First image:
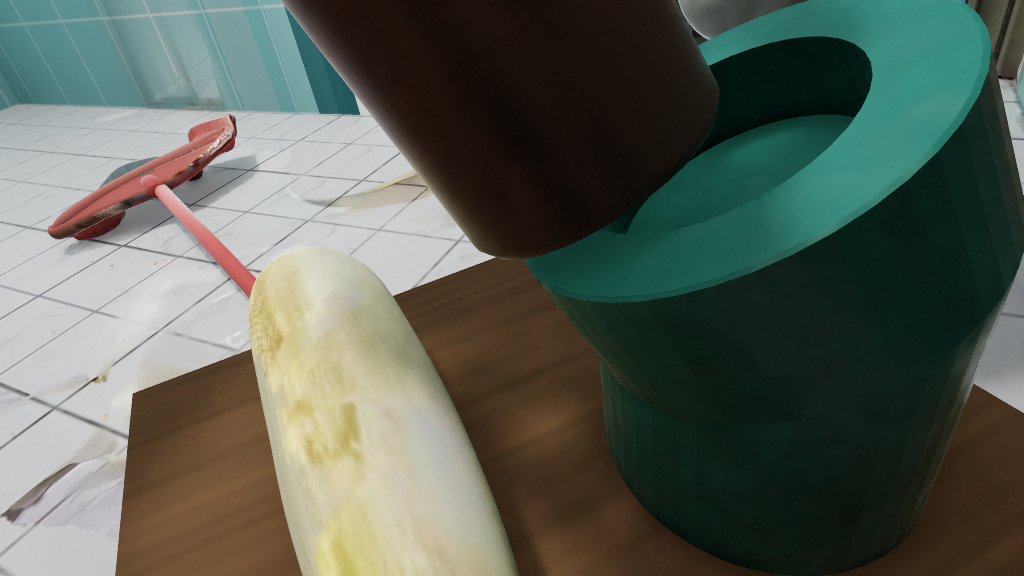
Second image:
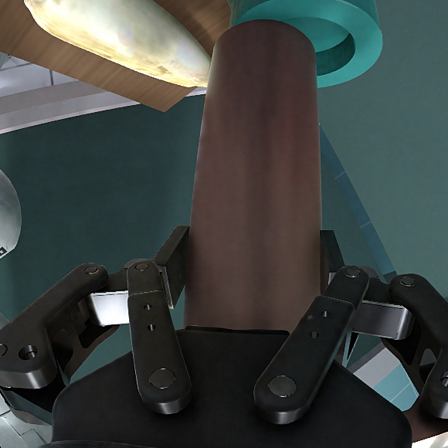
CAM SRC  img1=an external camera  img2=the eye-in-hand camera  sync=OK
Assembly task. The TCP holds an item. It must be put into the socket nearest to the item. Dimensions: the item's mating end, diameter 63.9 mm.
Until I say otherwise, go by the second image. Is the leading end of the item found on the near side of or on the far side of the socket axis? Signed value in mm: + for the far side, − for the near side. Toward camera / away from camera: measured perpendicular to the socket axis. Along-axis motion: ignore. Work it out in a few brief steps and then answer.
The second image: leading end at [264, 53], socket at [305, 50]
The first image: leading end at [592, 173], socket at [707, 130]
Let g be the gap along the axis, d the offset away from the second image's camera, and s the offset to the right in the second image
s ≈ -25.8 mm
In the second image it looks 1.4 mm out along the axis: 0.8 g + 0.6 d + 0.04 s = 1.4
In the first image it looks 4.1 mm out along the axis: 0.89 g - 0.45 d + 0.05 s = 4.1
Solving: g = 4.8 mm, d = -2.4 mm
=> -2.4
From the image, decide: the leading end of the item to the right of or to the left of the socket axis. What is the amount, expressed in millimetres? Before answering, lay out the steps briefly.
Leading end at [264, 53], socket at [305, 50]
Gap along the axis ≈ 4.9 mm
Pushed straight in, it lands at [264, 47]
Its miss has a component of 40.6 px left
Scale that way ≈ 1.57 px/mm
Offset = 40.6 / 1.57 = 25.9 mm
=> left, 25.9 mm
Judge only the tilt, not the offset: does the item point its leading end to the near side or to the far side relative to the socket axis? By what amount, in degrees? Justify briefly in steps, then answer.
Leading end at [264, 53]
50 mm back along its center line: [260, 120]
If it were straight, that would be at [261, 125]
The difference has a component of 3.9 px to the near side
At about 0.76 px/mm, that's 3.9 / 0.76 = 5.1 mm
Its tail end leans asin(5.1 / 50) = 6° that way, so its leading end points to the far side
=> far side, 6°
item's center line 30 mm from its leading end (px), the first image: [519, 60]
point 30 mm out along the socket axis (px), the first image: [644, 9]
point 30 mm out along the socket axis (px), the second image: [306, 89]
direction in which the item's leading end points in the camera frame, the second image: [0.02, -0.93, 0.36]
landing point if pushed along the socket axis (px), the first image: [603, 188]
